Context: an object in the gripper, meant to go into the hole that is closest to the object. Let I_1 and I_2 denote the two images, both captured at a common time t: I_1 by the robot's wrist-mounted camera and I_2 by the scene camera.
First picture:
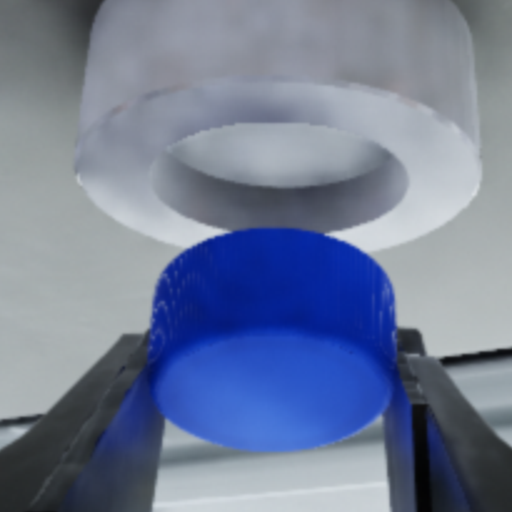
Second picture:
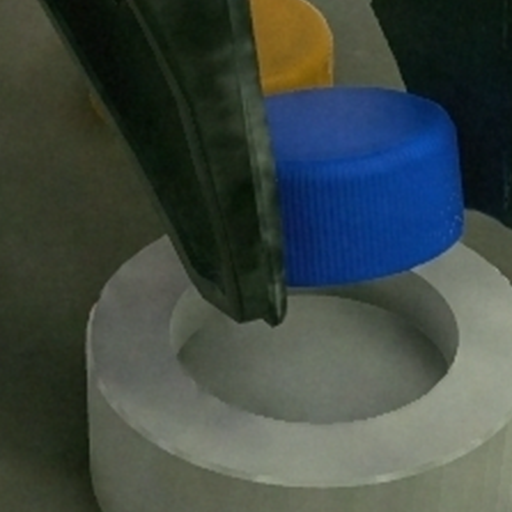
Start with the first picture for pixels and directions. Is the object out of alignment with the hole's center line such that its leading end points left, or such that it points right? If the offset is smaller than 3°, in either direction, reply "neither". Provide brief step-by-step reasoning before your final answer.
Leading end at (275, 304)
10 mm back along its center line: (273, 371)
If it were straight, that would be at (272, 381)
The difference has a component of 0.1 px right
At about 8.09 px/mm, that's 0.1 / 8.09 = 0.0 mm
Its tail end leans asin(0.0 / 10) = 0° that way
Final answer: neither
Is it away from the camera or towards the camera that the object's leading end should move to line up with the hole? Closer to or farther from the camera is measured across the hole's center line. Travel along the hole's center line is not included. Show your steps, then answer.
The first picture: leading end at (275, 304), hole at (279, 185)
The second picture: leading end at (330, 233), hole at (315, 328)
Let g be the gap along the axis, d the offset away from the first picture's camera, and s the offset to the right in the first picture
s ≈ -0.2 mm
In the first picture it looks 15.3 mm out along the axis: 0.9 g + 0.44 d = 15.3
In the second picture it looks 11.0 mm out along the axis: 0.79 g - 0.53 d + 0.31 s = 11.0
Solving: g = 15.7 mm, d = 2.6 mm
Final answer: Towards
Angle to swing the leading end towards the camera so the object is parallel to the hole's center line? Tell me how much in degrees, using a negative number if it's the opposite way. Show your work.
If it were straight, the object would be seen about 70° from end-on
It's seen about 55° from end-on
Its tail end leans 70 - 55 = 15° towards the camera, so its leading end points away from the camera
Final answer: 15
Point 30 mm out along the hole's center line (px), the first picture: (273, 410)
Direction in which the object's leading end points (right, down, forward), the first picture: [-0.03, -0.70, 0.71]
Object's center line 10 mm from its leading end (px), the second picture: (322, 151)
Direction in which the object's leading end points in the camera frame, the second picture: [0.06, 0.94, 0.33]
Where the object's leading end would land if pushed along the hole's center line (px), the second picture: (324, 340)
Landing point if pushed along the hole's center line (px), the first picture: (278, 193)
